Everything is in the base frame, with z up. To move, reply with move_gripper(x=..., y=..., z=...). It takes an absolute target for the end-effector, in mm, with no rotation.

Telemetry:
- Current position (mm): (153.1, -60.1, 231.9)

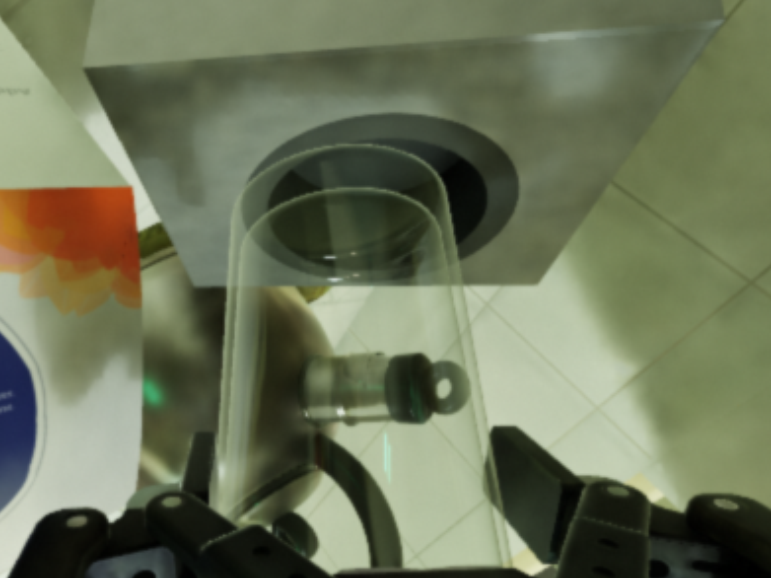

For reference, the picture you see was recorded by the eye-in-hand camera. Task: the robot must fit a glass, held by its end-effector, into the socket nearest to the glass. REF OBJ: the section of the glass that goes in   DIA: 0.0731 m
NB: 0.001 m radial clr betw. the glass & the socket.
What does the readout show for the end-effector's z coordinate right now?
231.9 mm
